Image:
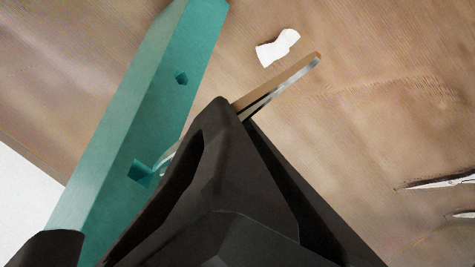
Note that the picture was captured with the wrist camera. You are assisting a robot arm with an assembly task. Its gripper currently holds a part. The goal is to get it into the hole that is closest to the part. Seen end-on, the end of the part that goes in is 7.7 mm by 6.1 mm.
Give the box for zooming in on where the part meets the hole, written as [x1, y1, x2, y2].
[90, 110, 190, 210]
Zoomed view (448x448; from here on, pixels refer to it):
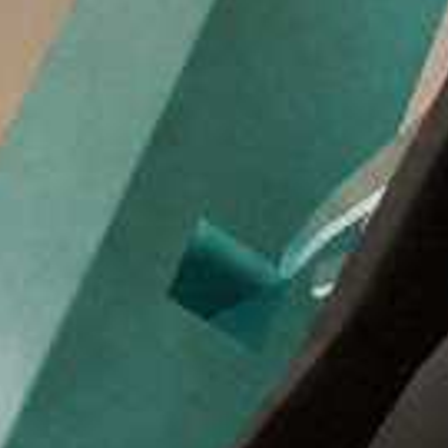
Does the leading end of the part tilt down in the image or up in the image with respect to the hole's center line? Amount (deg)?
Down, 5°
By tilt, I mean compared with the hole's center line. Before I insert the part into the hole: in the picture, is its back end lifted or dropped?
Lifted
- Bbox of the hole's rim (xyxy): [166, 217, 290, 355]
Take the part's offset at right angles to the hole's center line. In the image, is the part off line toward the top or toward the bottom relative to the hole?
Toward the bottom
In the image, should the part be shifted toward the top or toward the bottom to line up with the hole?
Toward the top
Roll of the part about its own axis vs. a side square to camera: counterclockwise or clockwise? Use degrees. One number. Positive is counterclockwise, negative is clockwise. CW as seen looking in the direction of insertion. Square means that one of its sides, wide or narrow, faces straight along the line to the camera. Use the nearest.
32
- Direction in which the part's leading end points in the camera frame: [-0.65, 0.44, 0.62]
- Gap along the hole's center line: 10.1 mm
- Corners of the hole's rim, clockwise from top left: (200, 217), (290, 276), (259, 355), (166, 296)
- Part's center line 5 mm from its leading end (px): (334, 250)
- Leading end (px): (302, 273)
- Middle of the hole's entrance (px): (229, 286)
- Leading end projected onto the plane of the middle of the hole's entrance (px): (238, 306)
